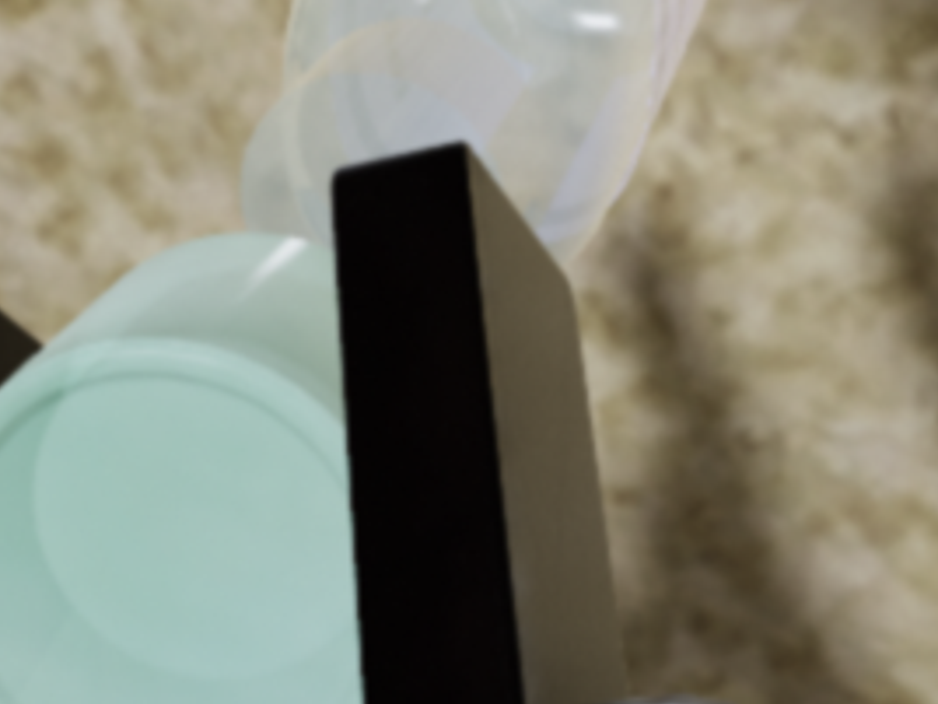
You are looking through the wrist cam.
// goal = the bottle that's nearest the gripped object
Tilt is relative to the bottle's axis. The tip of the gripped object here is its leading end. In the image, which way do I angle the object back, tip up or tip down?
Tip up
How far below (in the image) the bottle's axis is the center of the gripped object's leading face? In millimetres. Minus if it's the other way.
5.4
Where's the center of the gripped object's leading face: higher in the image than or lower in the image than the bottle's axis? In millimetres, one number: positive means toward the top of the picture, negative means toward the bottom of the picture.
-5.4
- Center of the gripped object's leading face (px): [261, 430]
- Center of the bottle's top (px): [371, 203]
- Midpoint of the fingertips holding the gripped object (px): [202, 303]
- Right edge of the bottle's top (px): [507, 215]
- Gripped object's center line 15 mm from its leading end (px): [191, 537]
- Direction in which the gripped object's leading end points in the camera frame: [0.13, -0.16, 0.98]
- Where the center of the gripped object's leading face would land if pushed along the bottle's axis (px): [368, 275]
